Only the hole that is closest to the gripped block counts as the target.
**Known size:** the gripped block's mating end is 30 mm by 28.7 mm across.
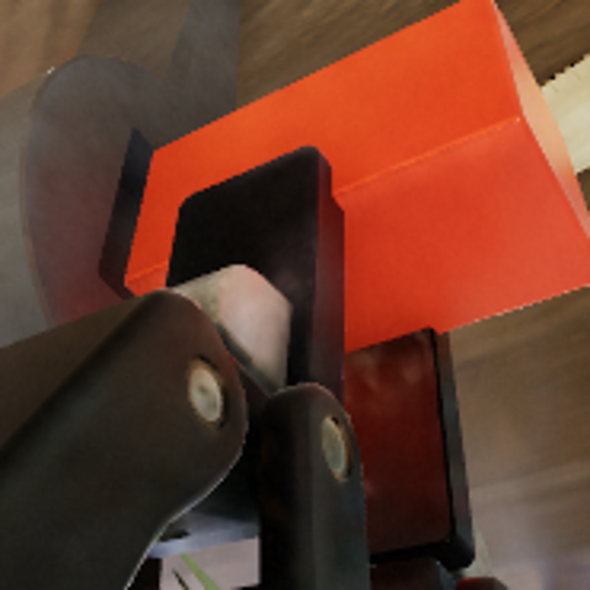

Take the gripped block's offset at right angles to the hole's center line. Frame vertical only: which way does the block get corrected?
Toward the top

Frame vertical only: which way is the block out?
Toward the bottom

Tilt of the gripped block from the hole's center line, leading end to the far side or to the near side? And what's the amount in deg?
1° to the near side

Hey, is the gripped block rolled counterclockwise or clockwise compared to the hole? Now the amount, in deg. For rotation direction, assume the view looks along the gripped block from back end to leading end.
1° clockwise

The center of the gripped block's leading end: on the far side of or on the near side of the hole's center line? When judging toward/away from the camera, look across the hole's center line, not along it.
near side

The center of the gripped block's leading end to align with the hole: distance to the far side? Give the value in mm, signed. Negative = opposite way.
6.0

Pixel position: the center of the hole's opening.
(179, 259)

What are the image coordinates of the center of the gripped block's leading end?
(191, 272)

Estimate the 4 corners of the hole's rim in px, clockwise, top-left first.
(133, 124), (242, 248), (227, 401), (95, 273)

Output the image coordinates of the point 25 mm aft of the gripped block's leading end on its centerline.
(334, 219)

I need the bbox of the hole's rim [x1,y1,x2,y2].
[95, 124, 242, 401]

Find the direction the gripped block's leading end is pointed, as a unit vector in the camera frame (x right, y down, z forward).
[-0.83, 0.36, 0.42]

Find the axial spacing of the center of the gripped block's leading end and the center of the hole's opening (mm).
4.6

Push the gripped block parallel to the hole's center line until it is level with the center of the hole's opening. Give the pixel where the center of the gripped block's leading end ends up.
(167, 281)

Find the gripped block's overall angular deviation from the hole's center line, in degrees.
1
